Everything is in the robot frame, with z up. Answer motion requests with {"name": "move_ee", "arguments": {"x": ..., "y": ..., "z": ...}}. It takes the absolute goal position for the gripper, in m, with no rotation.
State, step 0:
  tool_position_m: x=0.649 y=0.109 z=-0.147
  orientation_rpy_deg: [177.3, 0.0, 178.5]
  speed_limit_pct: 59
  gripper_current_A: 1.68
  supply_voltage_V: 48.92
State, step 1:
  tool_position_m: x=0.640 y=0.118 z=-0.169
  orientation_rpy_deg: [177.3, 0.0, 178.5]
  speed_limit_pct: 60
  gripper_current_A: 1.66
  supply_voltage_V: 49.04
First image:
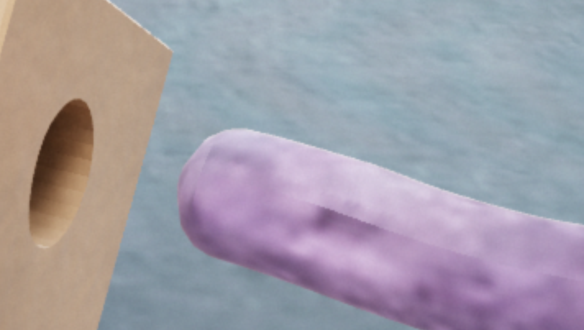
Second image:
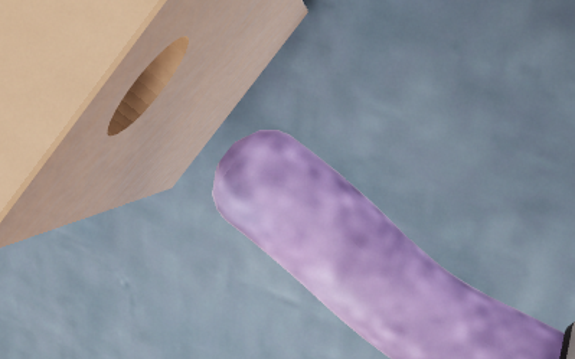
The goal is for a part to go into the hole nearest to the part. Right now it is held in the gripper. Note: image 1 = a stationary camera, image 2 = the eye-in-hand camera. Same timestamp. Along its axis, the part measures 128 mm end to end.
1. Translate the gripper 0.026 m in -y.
{"name": "move_ee", "arguments": {"x": 0.640, "y": 0.092, "z": -0.169}}
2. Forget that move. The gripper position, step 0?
x=0.649 y=0.109 z=-0.147
